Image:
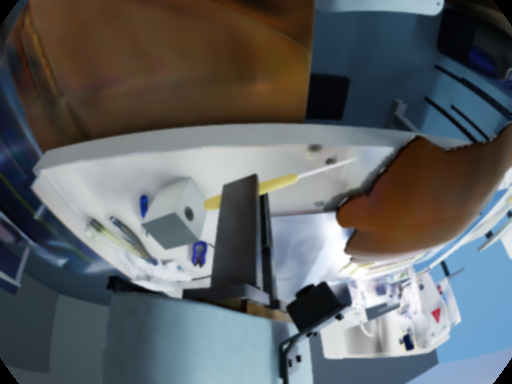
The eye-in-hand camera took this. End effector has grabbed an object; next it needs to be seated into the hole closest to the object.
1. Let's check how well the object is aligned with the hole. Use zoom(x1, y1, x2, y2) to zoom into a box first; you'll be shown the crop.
zoom(150, 160, 250, 260)
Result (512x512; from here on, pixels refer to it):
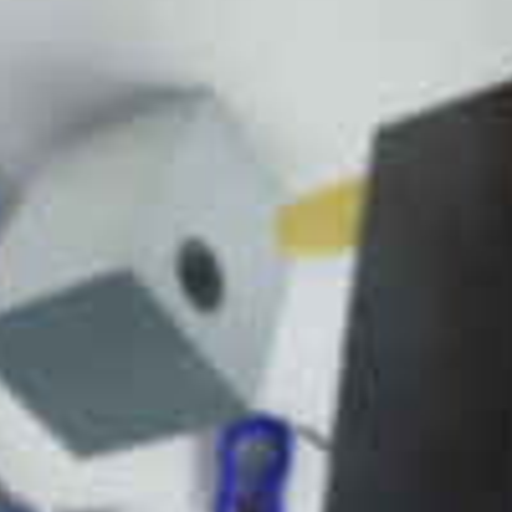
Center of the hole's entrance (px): (201, 274)
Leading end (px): (281, 236)
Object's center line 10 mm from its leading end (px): (329, 221)
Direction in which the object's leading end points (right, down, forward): [-0.90, 0.28, 0.32]
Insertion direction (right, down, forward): [-0.92, 0.31, 0.23]
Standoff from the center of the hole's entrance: 20.1 mm
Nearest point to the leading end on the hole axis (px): (292, 243)
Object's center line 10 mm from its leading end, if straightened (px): (331, 219)
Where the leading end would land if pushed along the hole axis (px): (189, 268)
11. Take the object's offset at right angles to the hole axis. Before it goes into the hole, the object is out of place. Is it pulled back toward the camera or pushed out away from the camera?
Pulled back
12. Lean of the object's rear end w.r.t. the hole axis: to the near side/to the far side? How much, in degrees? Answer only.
5° to the near side
